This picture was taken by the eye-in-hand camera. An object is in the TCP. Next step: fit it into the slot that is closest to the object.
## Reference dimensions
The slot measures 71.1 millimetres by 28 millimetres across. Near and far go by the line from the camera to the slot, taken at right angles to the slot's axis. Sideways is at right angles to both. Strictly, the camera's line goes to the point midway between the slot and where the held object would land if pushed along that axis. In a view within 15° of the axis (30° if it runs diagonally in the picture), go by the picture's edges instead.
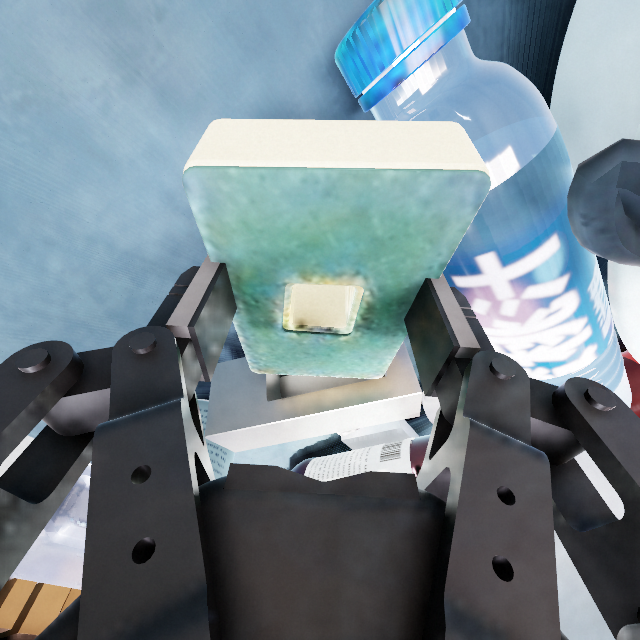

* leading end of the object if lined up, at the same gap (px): (317, 355)
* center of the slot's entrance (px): (323, 367)
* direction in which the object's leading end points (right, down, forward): [-0.05, 0.58, 0.81]
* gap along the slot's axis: 15.0 mm

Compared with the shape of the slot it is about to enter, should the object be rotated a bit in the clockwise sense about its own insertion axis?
No

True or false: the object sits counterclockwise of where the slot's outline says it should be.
False.

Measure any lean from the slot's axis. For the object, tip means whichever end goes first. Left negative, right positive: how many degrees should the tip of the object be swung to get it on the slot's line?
14°
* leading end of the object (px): (317, 354)

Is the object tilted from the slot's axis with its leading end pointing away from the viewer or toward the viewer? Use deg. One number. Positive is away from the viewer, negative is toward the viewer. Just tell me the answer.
+7

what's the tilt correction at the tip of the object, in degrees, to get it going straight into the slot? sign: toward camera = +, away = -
+7°
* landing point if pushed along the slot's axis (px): (323, 366)
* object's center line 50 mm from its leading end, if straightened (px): (289, 296)

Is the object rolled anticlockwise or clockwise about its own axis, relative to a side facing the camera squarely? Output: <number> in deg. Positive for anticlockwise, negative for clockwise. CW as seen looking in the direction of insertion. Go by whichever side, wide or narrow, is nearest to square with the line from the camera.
+2
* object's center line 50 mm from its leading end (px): (322, 295)

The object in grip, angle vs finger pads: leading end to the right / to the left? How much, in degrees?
right, 1°
